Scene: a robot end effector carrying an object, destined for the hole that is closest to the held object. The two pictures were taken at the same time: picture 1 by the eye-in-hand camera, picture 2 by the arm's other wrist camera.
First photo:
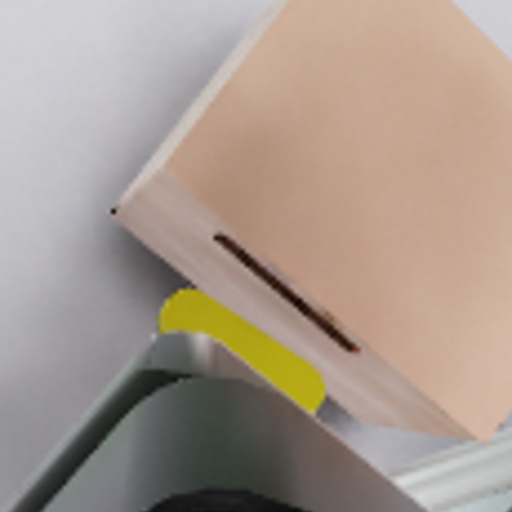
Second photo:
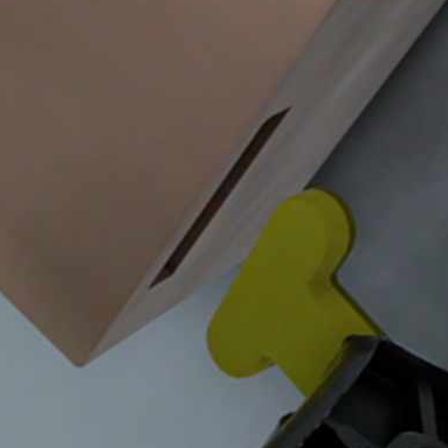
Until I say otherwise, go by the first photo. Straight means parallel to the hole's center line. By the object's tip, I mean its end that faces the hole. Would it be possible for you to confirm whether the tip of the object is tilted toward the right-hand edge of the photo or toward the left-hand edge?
It is tilted toward the left-hand edge.
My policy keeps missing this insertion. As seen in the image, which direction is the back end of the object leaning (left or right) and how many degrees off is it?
Right, 4 degrees
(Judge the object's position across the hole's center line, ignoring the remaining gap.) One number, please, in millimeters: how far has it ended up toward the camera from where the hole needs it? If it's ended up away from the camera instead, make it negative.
+2.0 mm
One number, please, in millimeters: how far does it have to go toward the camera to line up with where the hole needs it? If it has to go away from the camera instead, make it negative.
-2.0 mm
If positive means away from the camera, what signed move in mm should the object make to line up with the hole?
+2.0 mm
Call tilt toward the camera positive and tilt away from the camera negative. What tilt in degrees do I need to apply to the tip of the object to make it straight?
+11°
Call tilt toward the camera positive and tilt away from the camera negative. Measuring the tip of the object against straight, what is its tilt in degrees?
-11°
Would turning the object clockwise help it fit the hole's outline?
Yes.
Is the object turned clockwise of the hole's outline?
No.
